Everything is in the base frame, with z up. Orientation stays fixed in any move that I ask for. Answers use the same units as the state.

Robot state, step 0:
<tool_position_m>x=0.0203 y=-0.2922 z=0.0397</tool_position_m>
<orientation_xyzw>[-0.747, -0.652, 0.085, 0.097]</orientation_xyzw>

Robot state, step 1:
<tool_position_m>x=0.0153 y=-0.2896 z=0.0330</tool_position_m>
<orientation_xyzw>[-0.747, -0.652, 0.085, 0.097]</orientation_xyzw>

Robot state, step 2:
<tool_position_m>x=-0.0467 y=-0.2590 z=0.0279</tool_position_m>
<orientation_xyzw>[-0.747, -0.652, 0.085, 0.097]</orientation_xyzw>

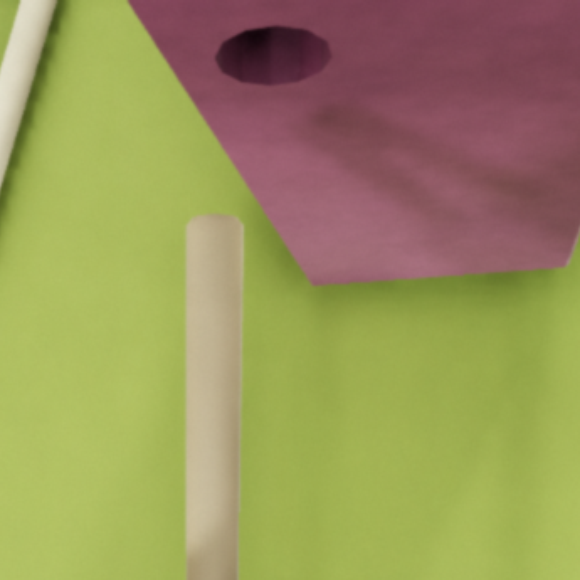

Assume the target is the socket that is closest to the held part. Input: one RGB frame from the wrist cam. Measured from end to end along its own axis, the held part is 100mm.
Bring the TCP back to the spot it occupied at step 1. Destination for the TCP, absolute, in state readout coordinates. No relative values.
x=0.0153 y=-0.2896 z=0.0330
